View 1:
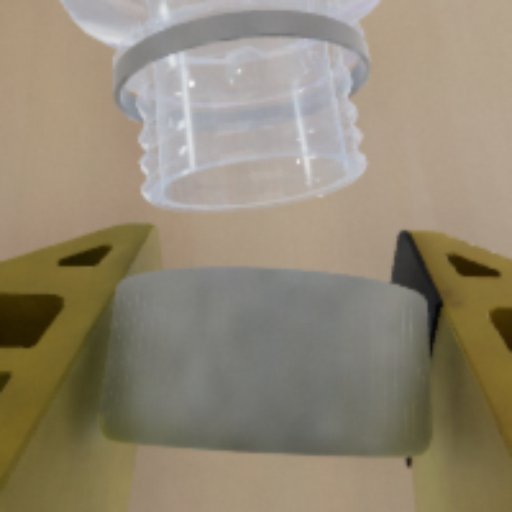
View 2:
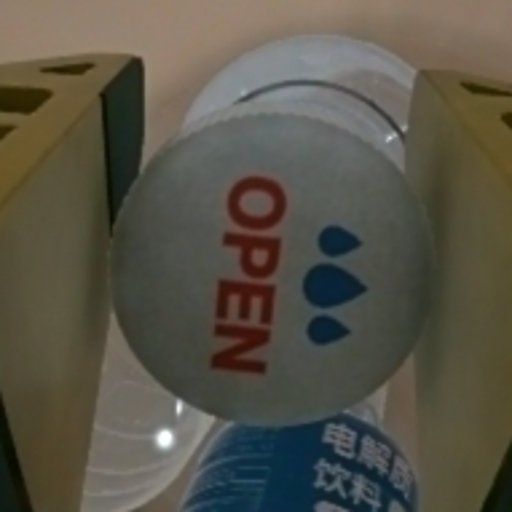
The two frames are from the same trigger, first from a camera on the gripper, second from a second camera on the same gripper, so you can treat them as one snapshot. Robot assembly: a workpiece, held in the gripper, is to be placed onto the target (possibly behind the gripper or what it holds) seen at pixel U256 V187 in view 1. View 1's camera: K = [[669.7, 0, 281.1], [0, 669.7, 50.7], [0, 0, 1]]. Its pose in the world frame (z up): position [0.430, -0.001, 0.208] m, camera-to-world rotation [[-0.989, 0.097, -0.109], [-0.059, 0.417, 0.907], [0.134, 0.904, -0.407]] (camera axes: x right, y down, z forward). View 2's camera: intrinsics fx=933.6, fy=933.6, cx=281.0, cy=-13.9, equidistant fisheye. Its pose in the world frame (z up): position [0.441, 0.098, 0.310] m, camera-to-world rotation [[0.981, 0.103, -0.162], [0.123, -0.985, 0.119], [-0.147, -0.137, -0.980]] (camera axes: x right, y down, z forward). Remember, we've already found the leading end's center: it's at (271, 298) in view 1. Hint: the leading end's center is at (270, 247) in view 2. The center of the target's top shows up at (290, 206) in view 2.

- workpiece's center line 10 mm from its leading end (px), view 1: (266, 396)
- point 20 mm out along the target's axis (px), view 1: (277, 358)
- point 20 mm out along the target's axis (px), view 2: (265, 223)
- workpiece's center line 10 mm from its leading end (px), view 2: (272, 269)
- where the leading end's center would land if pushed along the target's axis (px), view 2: (287, 233)
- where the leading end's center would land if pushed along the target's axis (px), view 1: (257, 180)

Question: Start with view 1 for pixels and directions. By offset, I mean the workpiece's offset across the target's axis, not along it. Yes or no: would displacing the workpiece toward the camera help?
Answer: No

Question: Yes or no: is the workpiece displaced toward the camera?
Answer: Yes

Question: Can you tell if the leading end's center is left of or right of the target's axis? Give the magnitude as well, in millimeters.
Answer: 0 mm

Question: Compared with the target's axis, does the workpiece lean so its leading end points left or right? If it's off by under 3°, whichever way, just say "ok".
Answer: right

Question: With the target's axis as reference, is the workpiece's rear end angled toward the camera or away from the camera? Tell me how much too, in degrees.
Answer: toward, 5°

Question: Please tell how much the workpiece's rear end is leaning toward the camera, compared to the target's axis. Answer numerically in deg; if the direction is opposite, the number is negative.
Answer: 5
